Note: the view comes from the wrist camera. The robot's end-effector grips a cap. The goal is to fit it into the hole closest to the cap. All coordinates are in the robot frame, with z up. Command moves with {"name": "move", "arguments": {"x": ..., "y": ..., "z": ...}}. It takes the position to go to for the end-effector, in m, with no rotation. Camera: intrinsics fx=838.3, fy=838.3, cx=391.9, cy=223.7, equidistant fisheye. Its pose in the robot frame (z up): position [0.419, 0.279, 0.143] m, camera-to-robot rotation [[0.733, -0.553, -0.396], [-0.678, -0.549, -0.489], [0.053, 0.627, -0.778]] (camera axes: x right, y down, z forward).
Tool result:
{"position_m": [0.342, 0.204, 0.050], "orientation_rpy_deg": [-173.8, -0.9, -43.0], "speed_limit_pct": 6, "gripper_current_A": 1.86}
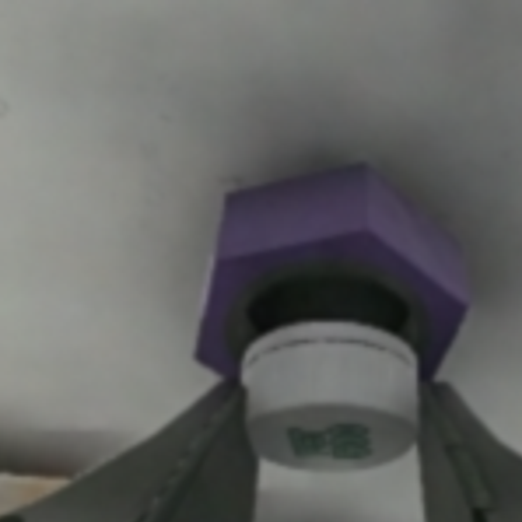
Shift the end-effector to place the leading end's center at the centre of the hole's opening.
{"name": "move", "arguments": {"x": 0.344, "y": 0.207, "z": 0.046}}
